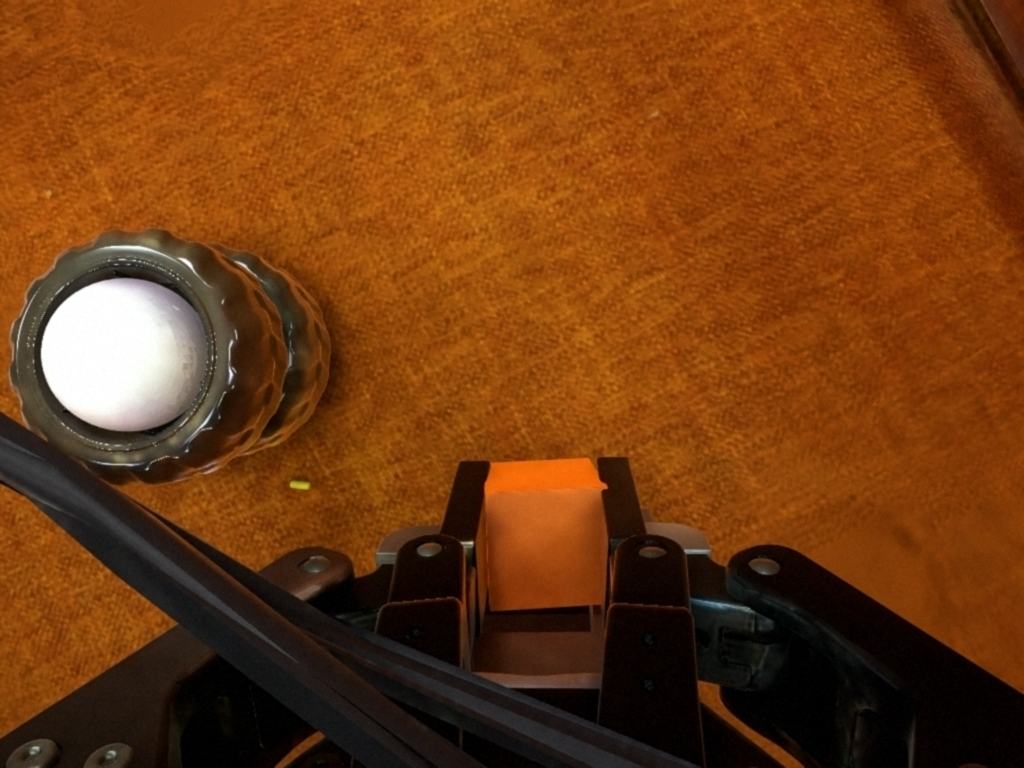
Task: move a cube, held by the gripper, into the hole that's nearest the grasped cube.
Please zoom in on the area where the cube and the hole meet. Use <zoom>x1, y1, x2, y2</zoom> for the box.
<zoom>400, 398, 770, 768</zoom>
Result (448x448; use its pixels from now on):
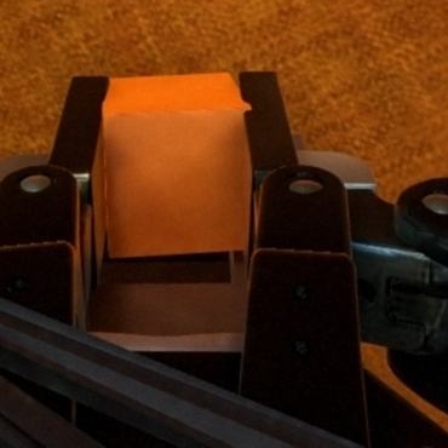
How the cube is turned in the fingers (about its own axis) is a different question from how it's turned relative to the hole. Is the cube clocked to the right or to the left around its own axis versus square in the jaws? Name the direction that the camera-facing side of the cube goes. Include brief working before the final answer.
Across its leading end, its midline runs from (106, 229) to (242, 221)
Square in the fingers, that would run from (106, 226) to (243, 225)
So it's rolled about 7° to the right
So: right
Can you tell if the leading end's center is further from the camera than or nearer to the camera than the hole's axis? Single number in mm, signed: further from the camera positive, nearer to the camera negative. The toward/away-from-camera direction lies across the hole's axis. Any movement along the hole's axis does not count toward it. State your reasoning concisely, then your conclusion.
Leading end at (174, 225), hole at (152, 236)
Gap along the axis ≈ 2.1 mm
Pushed straight in, it lands at (175, 236)
Its miss has a component of 0.8 px nearer to the camera
Scale that way ≈ 2.96 px/mm
Offset = 0.8 / 2.96 = 0.3 mm
So: -0.3
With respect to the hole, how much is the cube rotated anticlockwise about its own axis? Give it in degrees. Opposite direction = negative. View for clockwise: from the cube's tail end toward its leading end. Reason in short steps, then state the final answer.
Across its leading end, its midline runs from (106, 229) to (242, 221)
Matched to the hole, that would run from (106, 226) to (243, 225)
So it's rolled about 7° anticlockwise
So: 7
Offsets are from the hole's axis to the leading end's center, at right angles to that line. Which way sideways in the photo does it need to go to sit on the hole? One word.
left
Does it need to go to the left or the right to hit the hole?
left
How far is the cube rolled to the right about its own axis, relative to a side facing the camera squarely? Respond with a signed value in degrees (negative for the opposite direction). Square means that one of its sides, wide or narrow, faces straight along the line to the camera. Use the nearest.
5
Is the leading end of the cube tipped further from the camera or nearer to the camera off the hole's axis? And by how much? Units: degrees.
nearer, 9°
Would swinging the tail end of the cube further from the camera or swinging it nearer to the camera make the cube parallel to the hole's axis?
nearer
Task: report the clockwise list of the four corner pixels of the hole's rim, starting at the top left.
(81, 197), (228, 194), (235, 282), (63, 284)
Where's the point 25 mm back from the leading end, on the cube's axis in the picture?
(170, 93)
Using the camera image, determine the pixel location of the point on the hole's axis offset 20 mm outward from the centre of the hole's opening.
(147, 137)
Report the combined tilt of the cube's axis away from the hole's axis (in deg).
9°
